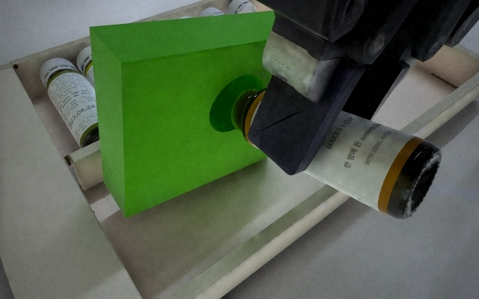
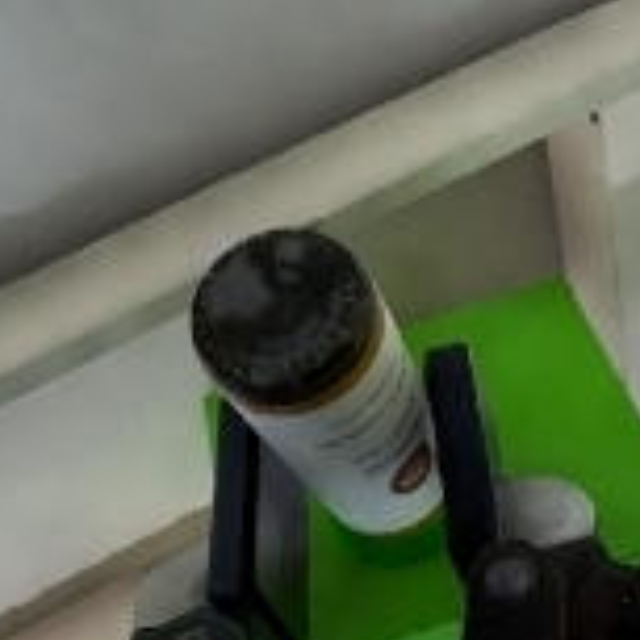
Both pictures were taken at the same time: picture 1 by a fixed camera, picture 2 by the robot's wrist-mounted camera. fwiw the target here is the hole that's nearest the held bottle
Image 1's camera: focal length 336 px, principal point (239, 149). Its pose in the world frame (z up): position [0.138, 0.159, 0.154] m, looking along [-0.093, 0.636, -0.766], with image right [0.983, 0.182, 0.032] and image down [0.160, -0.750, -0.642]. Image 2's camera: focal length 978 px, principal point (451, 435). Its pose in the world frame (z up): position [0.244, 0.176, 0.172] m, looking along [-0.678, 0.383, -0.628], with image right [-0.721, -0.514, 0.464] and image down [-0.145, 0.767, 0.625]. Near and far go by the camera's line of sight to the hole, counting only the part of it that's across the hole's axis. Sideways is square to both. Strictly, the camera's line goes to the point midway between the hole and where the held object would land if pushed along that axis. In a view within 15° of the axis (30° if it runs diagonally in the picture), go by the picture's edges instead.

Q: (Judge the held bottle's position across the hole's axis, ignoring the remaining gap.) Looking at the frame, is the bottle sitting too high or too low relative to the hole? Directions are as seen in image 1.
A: Too high

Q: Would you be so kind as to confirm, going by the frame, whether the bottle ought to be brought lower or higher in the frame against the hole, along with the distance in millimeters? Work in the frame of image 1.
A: Lower, 1.2 mm
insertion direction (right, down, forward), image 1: [-0.61, -0.62, 0.49]
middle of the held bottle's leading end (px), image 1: (247, 109)
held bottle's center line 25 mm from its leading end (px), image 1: (295, 130)
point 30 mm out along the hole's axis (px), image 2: (359, 404)

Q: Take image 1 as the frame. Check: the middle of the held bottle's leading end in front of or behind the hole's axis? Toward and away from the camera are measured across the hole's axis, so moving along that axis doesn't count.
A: in front

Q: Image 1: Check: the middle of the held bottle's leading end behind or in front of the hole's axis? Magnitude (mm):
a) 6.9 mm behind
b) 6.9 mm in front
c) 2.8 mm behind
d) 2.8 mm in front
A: d
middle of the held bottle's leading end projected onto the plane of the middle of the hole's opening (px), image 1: (236, 100)
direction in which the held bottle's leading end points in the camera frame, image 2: [0.17, 0.38, 0.91]
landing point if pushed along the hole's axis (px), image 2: (409, 512)
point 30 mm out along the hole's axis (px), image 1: (284, 148)

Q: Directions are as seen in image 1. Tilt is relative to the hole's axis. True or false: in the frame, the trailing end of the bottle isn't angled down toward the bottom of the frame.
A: True

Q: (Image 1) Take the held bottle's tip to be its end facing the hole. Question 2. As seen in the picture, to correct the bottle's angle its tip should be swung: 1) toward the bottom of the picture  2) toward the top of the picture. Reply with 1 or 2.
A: 2
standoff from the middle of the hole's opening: 7.4 mm

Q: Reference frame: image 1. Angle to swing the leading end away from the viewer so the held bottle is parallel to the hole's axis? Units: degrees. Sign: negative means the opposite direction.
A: -8

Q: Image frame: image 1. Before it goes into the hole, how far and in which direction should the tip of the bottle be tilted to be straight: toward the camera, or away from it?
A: 8° toward the camera
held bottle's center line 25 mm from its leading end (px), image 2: (367, 440)
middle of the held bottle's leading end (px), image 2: (400, 490)
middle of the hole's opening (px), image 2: (400, 503)
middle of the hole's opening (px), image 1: (237, 104)

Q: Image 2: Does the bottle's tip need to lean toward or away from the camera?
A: It needs to lean toward the camera.

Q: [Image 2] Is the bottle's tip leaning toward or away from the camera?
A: It's leaning away from the camera.
